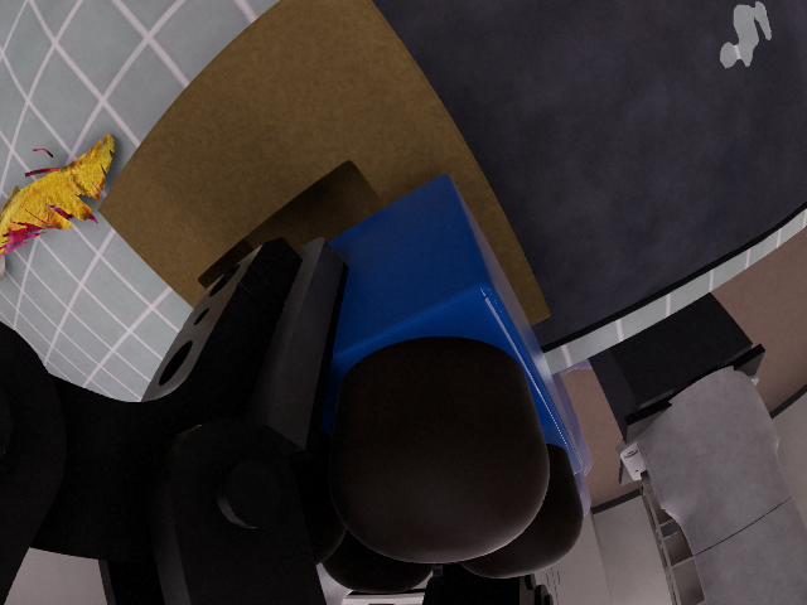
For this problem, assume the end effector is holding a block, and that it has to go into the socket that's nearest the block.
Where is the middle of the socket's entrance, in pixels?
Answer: (329, 301)
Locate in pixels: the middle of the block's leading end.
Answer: (398, 332)
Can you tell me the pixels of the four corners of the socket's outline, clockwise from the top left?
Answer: (196, 279), (350, 158), (469, 323), (321, 389)
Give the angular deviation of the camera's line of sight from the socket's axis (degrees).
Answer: 40°
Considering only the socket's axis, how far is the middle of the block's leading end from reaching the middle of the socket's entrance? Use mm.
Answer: 18 mm
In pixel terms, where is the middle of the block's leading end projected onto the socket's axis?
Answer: (320, 343)
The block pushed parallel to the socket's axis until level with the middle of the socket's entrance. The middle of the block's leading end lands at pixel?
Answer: (398, 291)
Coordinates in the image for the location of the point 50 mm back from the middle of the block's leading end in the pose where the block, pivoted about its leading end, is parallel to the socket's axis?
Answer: (402, 529)
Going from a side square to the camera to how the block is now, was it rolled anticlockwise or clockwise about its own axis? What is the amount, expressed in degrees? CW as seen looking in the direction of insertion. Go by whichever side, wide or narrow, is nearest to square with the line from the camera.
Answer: anticlockwise, 32°
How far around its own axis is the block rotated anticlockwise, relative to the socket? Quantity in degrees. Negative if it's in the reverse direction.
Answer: 0
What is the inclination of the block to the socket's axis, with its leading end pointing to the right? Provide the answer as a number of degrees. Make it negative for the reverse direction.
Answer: 1
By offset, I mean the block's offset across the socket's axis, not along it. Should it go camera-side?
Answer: No.
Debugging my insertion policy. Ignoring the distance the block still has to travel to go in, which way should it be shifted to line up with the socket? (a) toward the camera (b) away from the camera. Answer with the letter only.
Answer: b
